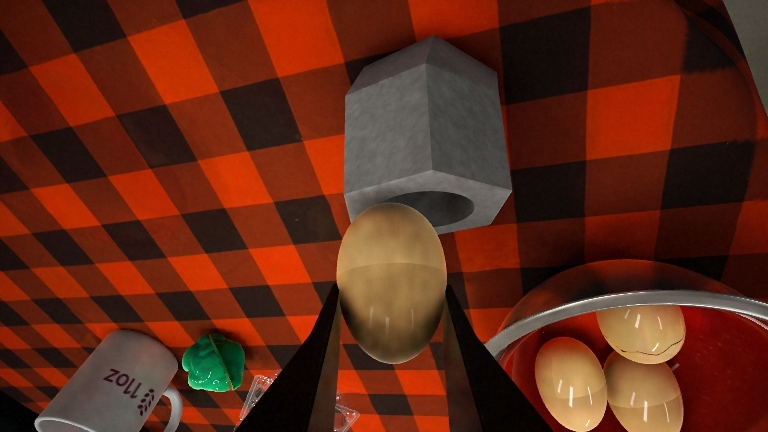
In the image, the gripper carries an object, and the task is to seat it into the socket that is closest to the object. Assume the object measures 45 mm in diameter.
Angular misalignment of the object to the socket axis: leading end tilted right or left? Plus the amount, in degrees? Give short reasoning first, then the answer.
Leading end at (389, 205)
50 mm back along its center line: (393, 323)
If it were straight, that would be at (392, 322)
The difference has a component of 1.0 px right
At about 2.53 px/mm, that's 1.0 / 2.53 = 0.4 mm
Its tail end leans asin(0.4 / 50) = 0° that way
=> 0°
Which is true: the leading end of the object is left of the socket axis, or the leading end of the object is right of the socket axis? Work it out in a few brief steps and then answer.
Leading end at (389, 205), socket at (424, 211)
Gap along the axis ≈ 1.6 mm
Pushed straight in, it lands at (389, 202)
Its miss has a component of 34.7 px left
Scale that way ≈ 2.22 px/mm
Offset = 34.7 / 2.22 = 15.6 mm
=> Left
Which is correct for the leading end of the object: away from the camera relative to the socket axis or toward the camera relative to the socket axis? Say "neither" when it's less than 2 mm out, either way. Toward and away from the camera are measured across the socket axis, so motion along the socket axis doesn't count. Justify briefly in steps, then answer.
Leading end at (389, 205), socket at (424, 211)
Gap along the axis ≈ 1.6 mm
Pushed straight in, it lands at (389, 202)
Its miss has a component of 10.7 px toward the camera
Scale that way ≈ 0.84 px/mm
Offset = 10.7 / 0.84 = 12.7 mm
=> Toward
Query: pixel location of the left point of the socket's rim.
(374, 213)
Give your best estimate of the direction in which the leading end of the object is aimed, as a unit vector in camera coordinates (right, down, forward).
[-0.03, -0.94, 0.35]
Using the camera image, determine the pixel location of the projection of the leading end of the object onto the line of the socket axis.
(424, 214)
